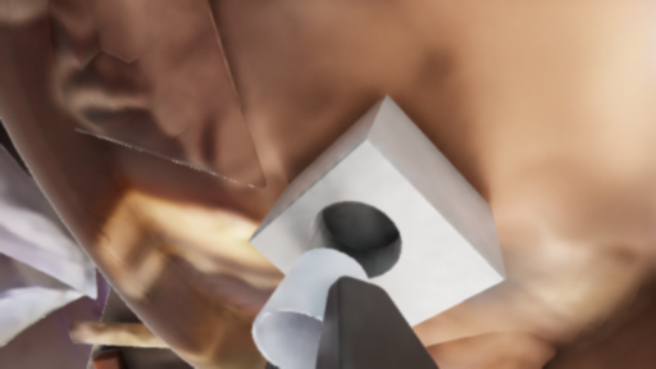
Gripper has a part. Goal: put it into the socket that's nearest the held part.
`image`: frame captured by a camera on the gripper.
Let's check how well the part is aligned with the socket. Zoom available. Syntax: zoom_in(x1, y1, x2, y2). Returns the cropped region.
zoom_in(200, 140, 420, 360)
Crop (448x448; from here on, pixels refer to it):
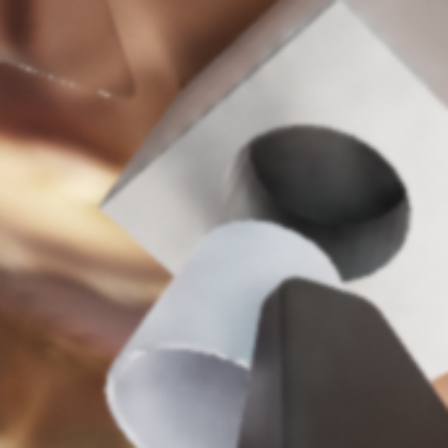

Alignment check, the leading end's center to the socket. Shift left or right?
right

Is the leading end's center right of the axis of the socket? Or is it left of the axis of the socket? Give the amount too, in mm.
left, 2 mm

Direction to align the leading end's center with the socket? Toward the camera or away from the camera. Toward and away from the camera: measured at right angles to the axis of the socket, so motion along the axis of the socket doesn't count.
toward

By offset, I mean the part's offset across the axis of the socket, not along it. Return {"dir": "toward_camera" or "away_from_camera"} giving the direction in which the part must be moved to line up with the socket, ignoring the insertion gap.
{"dir": "toward_camera"}

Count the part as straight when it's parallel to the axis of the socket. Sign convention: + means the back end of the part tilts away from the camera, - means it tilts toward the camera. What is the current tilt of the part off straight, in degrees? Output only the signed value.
+5

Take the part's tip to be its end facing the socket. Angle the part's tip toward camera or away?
away

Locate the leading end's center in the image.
(267, 280)

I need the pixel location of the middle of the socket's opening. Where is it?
(314, 207)

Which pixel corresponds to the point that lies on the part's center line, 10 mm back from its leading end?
(240, 347)

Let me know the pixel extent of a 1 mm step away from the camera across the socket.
7.0

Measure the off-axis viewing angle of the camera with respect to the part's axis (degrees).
48°

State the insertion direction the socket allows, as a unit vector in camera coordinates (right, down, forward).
[0.24, -0.45, 0.86]

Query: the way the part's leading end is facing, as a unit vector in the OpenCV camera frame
[0.29, -0.51, 0.81]

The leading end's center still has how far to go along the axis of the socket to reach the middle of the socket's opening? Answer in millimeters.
5 mm

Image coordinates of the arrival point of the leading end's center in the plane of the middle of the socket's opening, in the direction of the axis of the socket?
(277, 252)

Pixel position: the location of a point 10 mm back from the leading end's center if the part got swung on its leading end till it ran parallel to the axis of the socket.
(244, 343)
